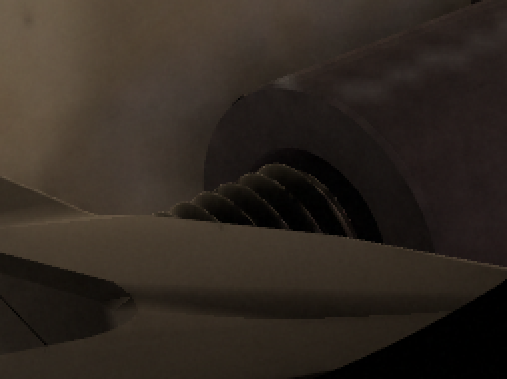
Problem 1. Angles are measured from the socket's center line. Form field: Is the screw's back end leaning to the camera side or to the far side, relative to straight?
The back end leans 14° to the far side.
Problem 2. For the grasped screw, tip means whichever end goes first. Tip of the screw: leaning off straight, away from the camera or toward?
Toward
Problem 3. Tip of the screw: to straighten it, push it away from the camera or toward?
Away
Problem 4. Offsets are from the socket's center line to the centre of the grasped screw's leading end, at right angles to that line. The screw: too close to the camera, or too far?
Too close
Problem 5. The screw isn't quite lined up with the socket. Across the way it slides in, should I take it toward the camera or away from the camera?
away
